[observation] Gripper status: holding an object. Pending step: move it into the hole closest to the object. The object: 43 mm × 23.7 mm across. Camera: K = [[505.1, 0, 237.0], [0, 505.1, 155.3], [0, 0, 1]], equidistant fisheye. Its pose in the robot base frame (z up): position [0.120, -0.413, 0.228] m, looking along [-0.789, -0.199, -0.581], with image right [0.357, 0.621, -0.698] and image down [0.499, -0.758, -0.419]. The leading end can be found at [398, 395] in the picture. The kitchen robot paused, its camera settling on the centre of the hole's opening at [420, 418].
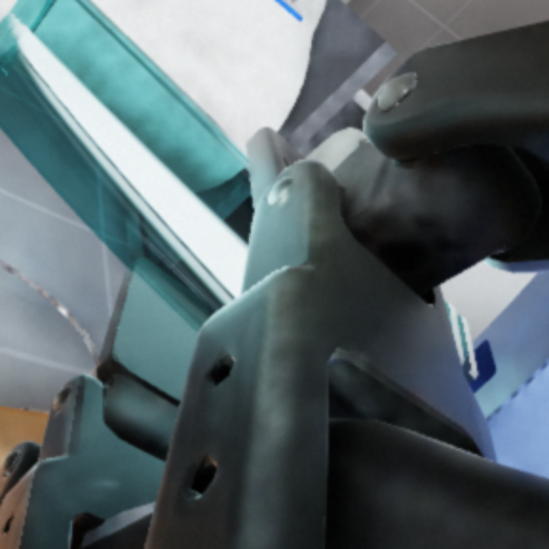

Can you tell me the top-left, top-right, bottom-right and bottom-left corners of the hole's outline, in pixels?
[361, 449], [487, 337], [497, 372], [340, 500]
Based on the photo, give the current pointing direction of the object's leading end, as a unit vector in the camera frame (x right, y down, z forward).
[0.71, 0.70, -0.05]
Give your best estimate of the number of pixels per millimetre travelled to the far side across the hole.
1.0
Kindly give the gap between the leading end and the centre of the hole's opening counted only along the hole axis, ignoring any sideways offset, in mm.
8.8
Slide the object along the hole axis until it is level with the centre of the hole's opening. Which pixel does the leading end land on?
[423, 419]
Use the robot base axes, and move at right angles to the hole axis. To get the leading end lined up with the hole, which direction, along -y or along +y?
-y
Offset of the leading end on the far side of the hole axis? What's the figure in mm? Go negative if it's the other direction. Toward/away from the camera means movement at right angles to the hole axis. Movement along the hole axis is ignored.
-2.5
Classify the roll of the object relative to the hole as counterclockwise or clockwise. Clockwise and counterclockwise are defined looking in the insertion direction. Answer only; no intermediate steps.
clockwise
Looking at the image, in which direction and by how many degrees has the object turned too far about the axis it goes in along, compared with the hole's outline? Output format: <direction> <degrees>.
clockwise 9
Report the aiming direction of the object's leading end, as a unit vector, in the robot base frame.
[0.64, -0.08, -0.76]
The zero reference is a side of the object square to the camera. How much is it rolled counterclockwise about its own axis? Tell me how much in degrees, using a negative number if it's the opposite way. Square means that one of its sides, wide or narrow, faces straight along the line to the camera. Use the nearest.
-28
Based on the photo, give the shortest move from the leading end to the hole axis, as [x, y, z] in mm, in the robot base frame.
[-1.2, -1.2, -1.8]
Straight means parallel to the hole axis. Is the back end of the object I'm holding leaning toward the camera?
Yes.
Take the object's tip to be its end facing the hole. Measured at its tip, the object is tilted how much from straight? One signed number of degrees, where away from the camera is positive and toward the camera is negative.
+17°
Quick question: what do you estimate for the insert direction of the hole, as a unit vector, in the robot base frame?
[0.84, 0.00, -0.54]
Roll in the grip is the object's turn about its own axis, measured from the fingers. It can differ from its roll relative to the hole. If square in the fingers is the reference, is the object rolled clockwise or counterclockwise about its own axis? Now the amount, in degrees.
9 deg clockwise
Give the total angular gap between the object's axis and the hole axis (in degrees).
17
